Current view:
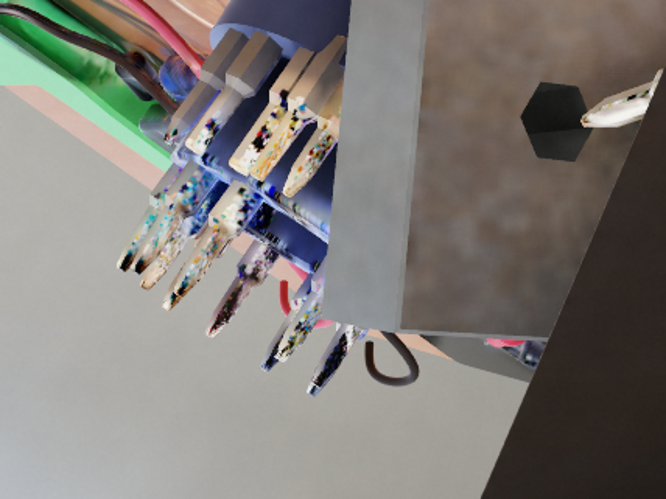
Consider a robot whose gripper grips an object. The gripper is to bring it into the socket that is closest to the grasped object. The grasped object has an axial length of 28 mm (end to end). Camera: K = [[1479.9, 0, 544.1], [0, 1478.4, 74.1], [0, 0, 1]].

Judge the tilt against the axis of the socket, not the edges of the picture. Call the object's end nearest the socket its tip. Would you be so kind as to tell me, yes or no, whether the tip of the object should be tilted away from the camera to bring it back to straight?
Yes

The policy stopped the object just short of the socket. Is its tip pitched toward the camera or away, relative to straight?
Its tip is pitched toward the camera.

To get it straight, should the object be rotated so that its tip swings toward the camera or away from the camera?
Away from the camera

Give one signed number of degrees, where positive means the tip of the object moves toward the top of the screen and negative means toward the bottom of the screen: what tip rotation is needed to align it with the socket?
10

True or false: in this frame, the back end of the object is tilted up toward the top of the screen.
True

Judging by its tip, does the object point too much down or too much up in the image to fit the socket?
down

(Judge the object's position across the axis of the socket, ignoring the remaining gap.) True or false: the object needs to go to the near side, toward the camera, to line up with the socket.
True
